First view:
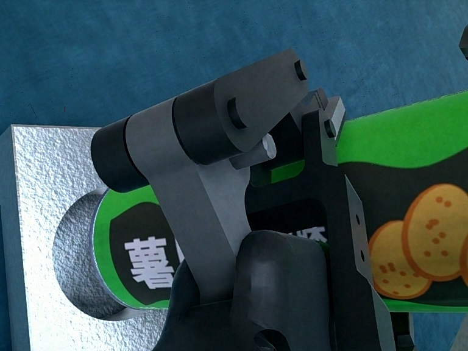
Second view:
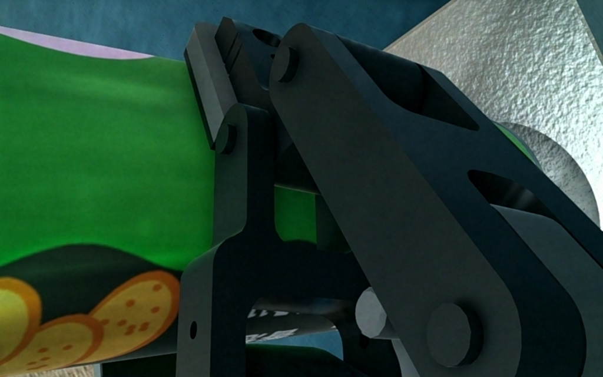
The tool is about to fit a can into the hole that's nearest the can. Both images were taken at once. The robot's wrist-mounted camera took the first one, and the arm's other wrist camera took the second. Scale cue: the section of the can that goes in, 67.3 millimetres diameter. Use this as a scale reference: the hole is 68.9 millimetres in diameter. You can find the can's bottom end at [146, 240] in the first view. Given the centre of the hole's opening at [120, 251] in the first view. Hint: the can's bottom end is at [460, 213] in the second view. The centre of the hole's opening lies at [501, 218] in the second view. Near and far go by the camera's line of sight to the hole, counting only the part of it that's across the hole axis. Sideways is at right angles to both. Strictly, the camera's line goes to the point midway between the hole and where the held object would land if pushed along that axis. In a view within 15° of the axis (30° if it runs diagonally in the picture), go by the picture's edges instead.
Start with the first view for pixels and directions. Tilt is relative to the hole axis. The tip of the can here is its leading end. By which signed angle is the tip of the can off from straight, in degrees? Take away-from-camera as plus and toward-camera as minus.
-13°
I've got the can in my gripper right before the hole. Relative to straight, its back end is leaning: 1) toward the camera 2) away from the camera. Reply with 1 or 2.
2
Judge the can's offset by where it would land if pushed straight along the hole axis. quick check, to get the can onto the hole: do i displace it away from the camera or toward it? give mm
toward the camera, 7 mm
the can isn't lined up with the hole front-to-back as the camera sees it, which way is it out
back, away from the camera
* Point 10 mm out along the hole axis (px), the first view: [129, 250]
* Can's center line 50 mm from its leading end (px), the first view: [223, 230]
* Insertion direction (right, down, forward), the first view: [-0.62, 0.19, 0.76]
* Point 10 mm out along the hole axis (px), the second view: [486, 224]
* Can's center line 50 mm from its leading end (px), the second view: [357, 210]
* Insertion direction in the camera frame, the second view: [0.72, -0.18, 0.67]
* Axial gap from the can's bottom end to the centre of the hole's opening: 17 mm
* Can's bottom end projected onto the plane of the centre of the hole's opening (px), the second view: [485, 204]
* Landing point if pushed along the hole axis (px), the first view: [131, 242]
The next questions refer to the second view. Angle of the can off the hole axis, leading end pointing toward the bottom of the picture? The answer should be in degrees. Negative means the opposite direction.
13
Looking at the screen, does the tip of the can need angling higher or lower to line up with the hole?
Higher
